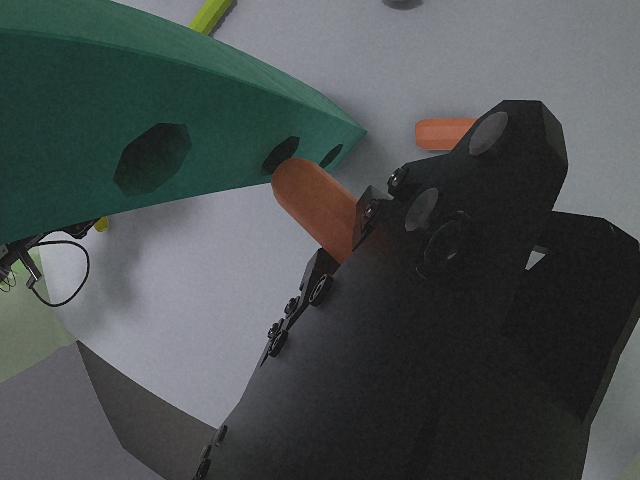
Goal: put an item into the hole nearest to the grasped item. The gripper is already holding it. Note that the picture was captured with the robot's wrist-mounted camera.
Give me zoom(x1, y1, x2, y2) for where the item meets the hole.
zoom(210, 70, 400, 260)
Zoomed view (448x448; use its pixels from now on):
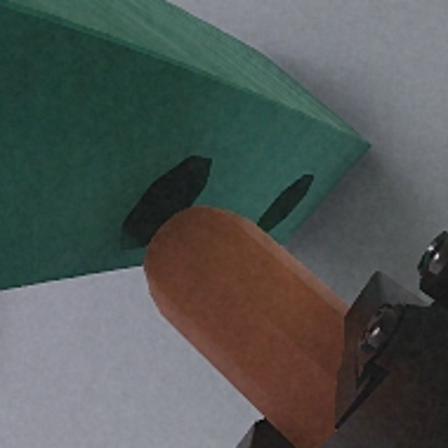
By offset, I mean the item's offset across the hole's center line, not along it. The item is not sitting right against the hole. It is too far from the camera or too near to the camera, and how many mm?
Too near to the camera, by 3.8 mm.
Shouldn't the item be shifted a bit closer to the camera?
No
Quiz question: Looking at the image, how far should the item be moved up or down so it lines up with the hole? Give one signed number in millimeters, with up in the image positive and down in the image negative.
+3.2 mm
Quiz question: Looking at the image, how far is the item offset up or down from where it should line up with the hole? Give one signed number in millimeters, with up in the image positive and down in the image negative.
-3.2 mm
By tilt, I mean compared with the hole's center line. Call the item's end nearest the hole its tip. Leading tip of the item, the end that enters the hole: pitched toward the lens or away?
Away
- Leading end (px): [176, 240]
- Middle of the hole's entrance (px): [166, 203]
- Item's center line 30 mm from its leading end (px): [313, 366]
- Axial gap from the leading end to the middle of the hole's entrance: 6.9 mm
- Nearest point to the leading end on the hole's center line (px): [195, 231]
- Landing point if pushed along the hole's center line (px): [147, 212]
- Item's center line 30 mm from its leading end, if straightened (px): [314, 373]
